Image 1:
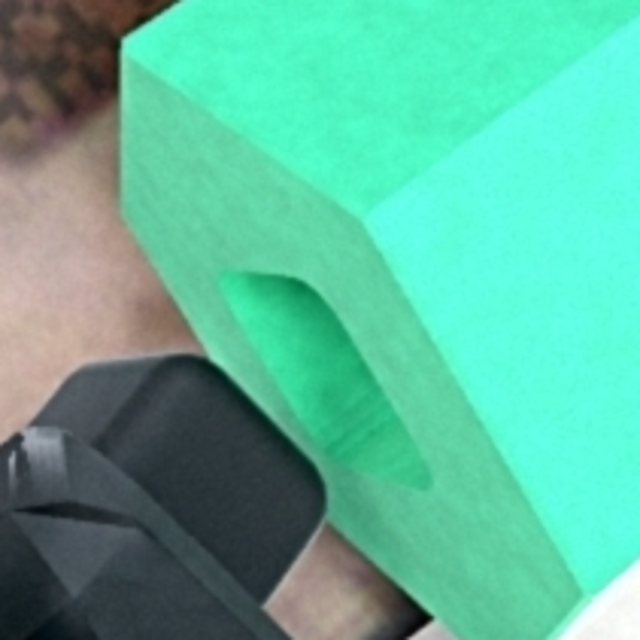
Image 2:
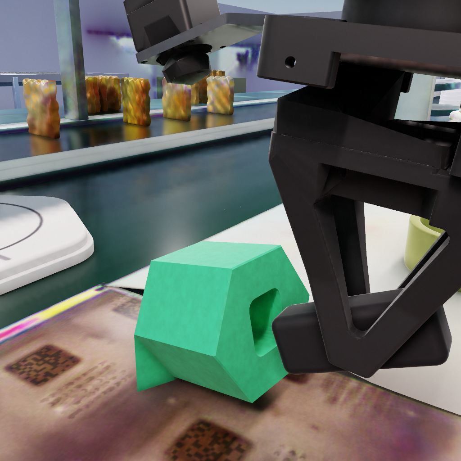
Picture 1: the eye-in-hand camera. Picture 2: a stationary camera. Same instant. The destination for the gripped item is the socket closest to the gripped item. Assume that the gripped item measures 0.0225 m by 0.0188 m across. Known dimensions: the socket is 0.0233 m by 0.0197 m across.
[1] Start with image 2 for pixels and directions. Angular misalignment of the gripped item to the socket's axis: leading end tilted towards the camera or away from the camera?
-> Towards
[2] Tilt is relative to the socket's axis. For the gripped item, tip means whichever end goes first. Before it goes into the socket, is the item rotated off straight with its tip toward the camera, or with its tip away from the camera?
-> It's rotated with its tip toward the camera.
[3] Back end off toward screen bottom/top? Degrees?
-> Toward screen top, 16°
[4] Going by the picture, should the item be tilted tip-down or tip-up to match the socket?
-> tip-up
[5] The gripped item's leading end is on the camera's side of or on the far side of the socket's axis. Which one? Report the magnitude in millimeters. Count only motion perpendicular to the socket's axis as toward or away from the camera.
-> 2 mm to the far side
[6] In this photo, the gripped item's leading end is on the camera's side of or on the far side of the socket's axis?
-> Far side
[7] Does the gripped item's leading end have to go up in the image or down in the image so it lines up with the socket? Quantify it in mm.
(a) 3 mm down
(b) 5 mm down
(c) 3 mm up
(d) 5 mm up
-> d
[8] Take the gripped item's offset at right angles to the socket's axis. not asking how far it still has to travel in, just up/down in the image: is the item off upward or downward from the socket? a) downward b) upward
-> a
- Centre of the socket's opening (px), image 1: (320, 376)
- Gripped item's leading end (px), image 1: (216, 414)
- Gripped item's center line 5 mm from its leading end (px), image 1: (179, 462)
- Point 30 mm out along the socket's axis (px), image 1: (8, 611)
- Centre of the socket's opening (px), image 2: (268, 321)
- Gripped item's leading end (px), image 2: (284, 339)
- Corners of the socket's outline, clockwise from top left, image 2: (247, 302), (278, 285), (286, 339), (256, 360)
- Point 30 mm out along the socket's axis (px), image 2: (336, 334)
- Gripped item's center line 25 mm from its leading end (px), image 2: (346, 333)
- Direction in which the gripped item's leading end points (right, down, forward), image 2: [-0.82, 0.21, 0.53]
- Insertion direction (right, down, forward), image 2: [-0.74, -0.02, 0.67]
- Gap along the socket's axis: 7 mm
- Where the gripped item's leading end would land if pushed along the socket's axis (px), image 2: (268, 336)
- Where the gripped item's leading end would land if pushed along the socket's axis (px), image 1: (286, 362)
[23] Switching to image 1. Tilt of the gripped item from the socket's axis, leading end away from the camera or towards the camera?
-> Away
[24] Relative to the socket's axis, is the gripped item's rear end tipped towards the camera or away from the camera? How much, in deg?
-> 7 deg towards
